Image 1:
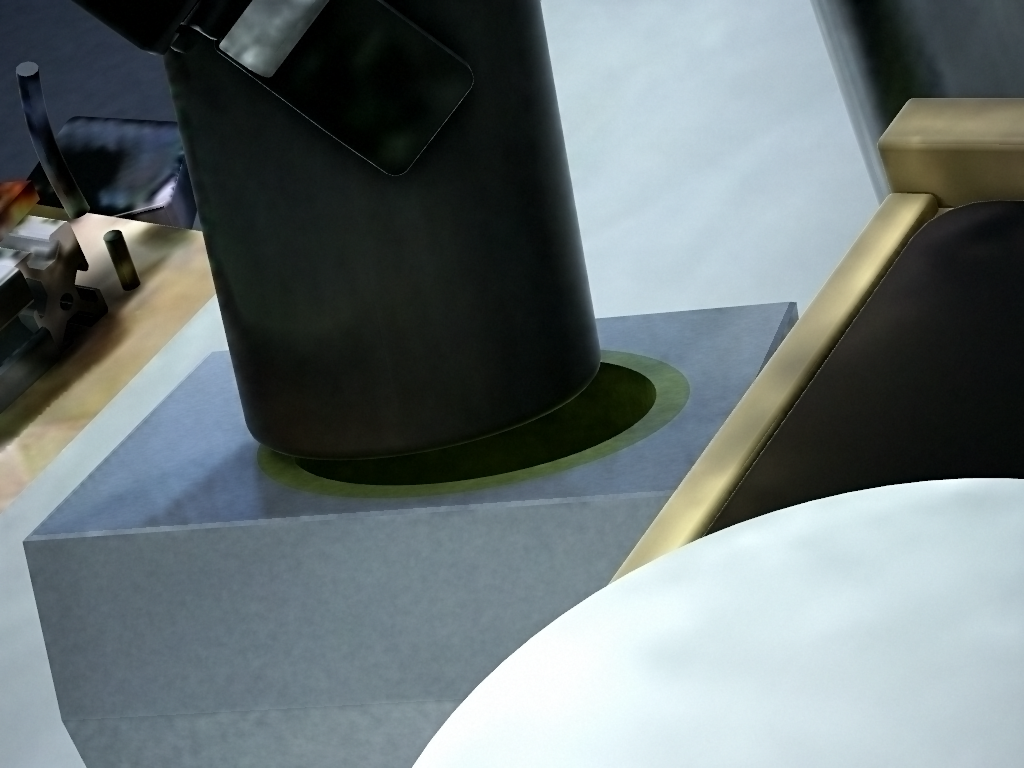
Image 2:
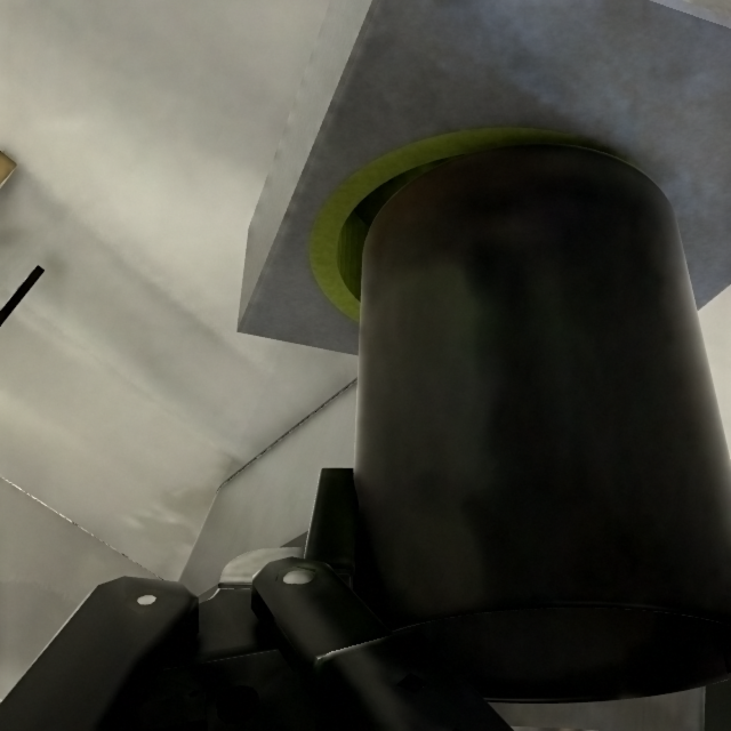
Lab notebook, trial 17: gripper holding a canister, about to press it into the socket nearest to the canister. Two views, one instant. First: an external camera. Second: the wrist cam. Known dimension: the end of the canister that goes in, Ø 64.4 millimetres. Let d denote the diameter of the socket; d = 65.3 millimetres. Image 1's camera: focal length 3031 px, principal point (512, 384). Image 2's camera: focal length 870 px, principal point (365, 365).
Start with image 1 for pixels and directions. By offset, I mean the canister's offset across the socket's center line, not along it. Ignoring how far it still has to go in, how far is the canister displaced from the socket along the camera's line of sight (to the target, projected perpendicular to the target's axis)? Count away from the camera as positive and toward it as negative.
+4.9 mm
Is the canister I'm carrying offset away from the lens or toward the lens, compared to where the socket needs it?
It's offset away from the lens.
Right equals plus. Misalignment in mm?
-7.6 mm
